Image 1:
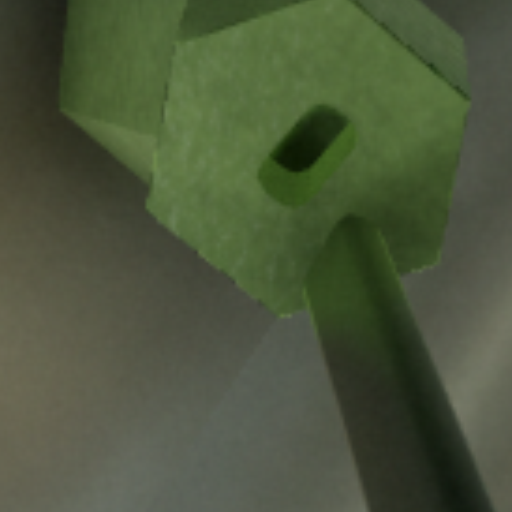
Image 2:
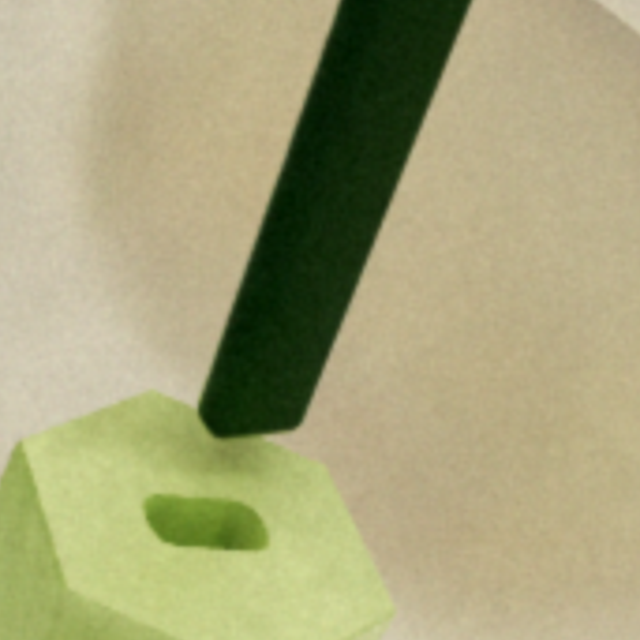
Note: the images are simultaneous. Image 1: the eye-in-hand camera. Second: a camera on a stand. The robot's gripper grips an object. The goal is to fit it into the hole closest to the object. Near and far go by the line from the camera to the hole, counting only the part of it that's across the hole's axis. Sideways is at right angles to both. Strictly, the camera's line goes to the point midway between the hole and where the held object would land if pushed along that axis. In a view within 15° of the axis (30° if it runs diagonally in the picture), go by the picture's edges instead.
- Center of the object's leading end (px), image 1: [340, 258]
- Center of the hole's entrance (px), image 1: [307, 156]
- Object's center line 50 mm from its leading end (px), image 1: [392, 405]
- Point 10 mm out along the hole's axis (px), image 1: [305, 181]
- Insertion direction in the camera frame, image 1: [-0.07, -0.33, 0.94]
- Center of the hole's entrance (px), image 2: [206, 522]
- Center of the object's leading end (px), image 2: [246, 426]
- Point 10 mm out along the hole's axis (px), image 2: [256, 426]
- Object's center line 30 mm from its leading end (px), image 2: [372, 90]
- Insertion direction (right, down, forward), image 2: [-0.28, 0.75, 0.60]
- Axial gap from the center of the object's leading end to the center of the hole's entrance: 3 mm
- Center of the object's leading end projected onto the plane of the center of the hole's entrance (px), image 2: [230, 456]
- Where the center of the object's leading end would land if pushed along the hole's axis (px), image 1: [340, 249]
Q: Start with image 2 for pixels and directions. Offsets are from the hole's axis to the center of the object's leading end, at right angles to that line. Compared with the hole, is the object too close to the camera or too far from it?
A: Too far
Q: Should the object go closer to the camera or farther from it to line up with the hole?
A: Closer
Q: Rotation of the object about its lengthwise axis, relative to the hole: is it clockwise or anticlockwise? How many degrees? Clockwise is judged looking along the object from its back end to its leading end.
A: Anticlockwise, 11°
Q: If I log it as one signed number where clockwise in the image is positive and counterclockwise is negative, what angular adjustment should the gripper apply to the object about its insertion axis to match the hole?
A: 11°
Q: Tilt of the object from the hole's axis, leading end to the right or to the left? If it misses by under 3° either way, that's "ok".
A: Right
